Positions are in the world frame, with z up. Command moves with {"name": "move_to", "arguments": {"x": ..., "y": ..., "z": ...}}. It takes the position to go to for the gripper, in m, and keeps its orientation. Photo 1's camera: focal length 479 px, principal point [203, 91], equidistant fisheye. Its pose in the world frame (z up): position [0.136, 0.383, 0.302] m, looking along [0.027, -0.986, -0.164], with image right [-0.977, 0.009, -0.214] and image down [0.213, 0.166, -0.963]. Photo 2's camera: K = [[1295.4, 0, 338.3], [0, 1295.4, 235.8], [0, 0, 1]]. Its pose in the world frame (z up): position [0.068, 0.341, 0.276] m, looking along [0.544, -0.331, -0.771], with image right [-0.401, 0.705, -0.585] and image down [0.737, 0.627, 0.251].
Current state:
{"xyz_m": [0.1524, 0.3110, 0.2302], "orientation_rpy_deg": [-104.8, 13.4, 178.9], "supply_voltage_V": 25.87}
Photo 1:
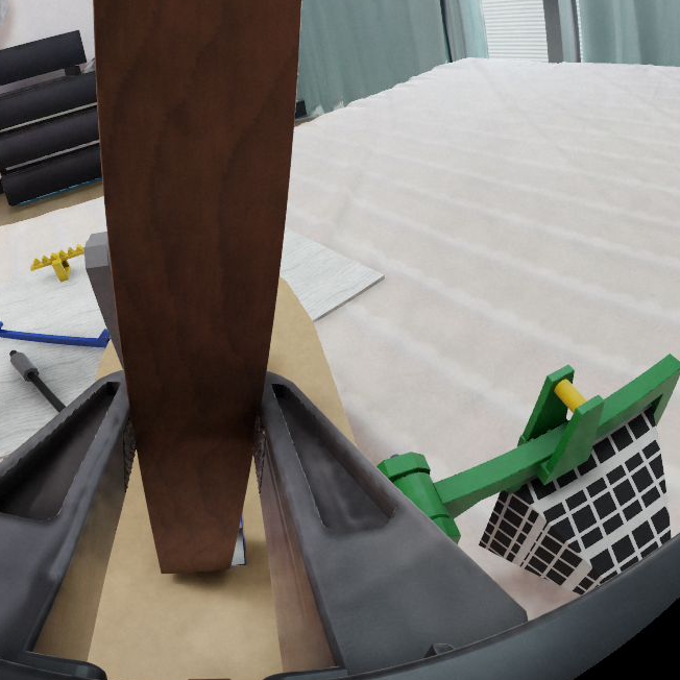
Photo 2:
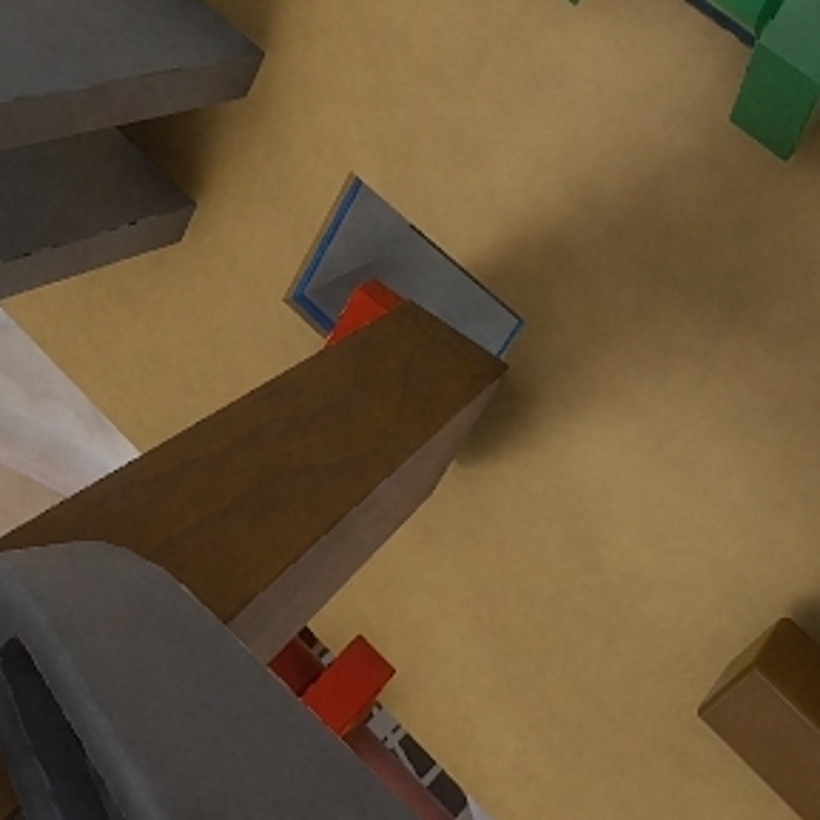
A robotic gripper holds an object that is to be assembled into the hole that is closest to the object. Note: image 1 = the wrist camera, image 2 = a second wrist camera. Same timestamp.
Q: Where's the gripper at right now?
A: [0.1524, 0.3110, 0.2302]
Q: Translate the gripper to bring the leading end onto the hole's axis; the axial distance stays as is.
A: {"name": "move_to", "arguments": {"x": 0.1478, "y": 0.3033, "z": 0.2302}}
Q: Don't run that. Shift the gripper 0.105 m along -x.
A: {"name": "move_to", "arguments": {"x": 0.0474, "y": 0.3110, "z": 0.2302}}
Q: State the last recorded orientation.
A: [-104.8, 13.4, 178.9]
